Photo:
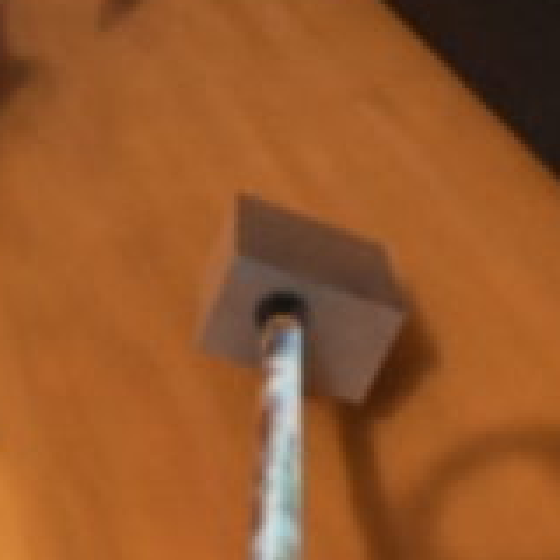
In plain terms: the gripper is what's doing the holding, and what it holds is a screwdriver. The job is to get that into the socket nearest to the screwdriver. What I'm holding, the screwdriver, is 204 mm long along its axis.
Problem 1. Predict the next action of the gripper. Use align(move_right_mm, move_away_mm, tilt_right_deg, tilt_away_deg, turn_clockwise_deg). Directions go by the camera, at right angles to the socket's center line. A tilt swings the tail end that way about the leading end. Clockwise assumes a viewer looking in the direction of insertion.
align(0.2, -0.4, 1, -5, 0)
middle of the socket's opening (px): (282, 315)
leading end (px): (282, 325)
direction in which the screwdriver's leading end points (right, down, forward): [-0.01, -0.49, 0.87]
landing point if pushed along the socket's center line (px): (281, 316)
